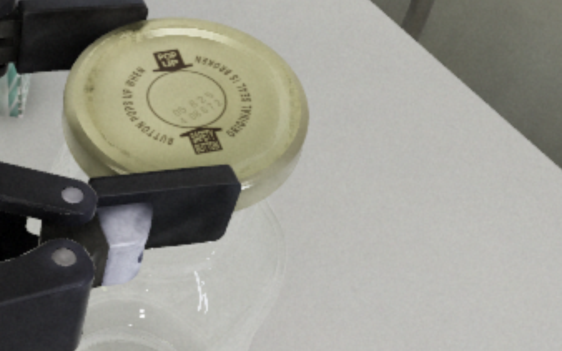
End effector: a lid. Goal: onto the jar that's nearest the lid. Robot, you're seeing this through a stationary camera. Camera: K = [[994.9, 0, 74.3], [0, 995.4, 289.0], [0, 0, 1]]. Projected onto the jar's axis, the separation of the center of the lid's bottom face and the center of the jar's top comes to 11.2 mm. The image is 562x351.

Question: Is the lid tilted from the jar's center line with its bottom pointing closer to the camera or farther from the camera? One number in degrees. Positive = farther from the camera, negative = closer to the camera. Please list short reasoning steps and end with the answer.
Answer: Bottom at [182, 123]
10 mm back along its center line: [186, 97]
If it were straight, that would be at [186, 99]
The difference has a component of 1.6 px farther from the camera
At about 2.81 px/mm, that's 1.6 / 2.81 = 0.6 mm
Its rear end leans asin(0.6 / 10) = 3° that way, so its bottom points closer to the camera
=> -3

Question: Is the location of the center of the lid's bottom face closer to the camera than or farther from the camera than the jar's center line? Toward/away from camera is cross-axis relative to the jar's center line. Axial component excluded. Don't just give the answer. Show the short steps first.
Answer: Bottom at [182, 123], jar at [161, 165]
Gap along the axis ≈ 11.2 mm
Pushed straight on, it lands at [177, 149]
Its miss has a component of 18.4 px farther from the camera
Scale that way ≈ 2.76 px/mm
Offset = 18.4 / 2.76 = 6.7 mm
=> farther

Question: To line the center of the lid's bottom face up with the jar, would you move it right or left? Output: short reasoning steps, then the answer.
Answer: Bottom at [182, 123], jar at [161, 165]
Gap along the axis ≈ 11.2 mm
Pushed straight on, it lands at [177, 149]
Its miss has a component of 13.5 px right
Scale that way ≈ 3.52 px/mm
Offset = 13.5 / 3.52 = 3.8 mm
=> left
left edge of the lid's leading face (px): [64, 105]
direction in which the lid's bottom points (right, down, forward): [-0.03, 0.56, 0.83]
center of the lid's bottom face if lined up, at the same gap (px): [165, 139]
